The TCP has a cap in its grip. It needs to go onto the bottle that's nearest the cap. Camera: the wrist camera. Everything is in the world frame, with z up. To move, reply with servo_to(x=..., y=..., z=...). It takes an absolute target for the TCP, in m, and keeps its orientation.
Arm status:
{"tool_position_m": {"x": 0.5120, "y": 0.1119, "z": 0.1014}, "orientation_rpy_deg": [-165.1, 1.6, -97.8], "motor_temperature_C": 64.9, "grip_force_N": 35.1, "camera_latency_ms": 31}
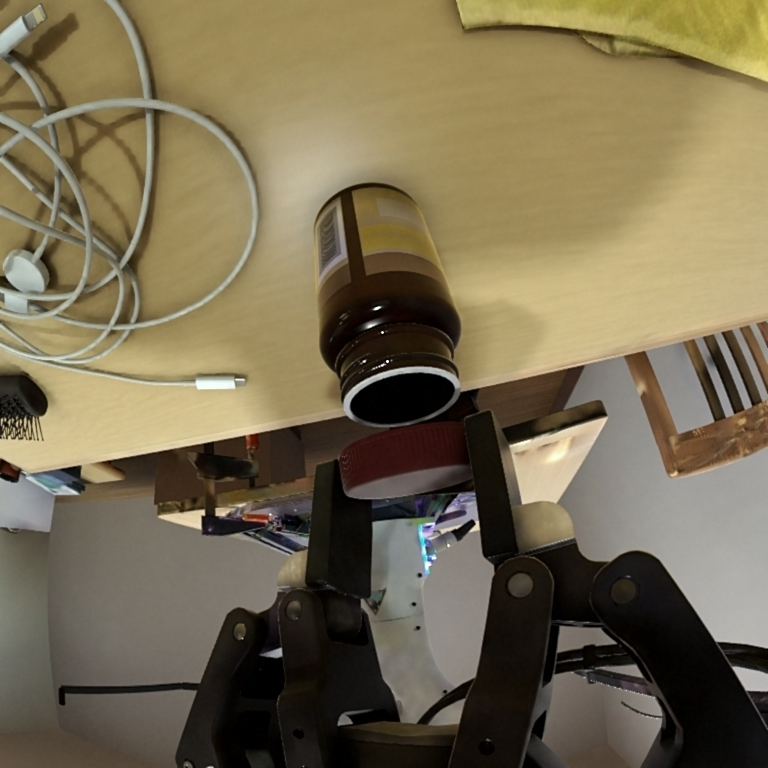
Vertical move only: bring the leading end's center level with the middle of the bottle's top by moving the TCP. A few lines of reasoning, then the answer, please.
Now at {"x": 0.5120, "y": 0.1119, "z": 0.1014}
Move by {"x": 0.0000, "y": 0.0000, "z": -0.0137}
x: 0.5120 + 0.0000 = 0.5120
y: 0.1119 + 0.0000 = 0.1119
z: 0.1014 - 0.0137 = 0.0877
Answer: servo_to(x=0.5120, y=0.1119, z=0.0877)
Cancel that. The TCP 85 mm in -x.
servo_to(x=0.4270, y=0.1119, z=0.1014)
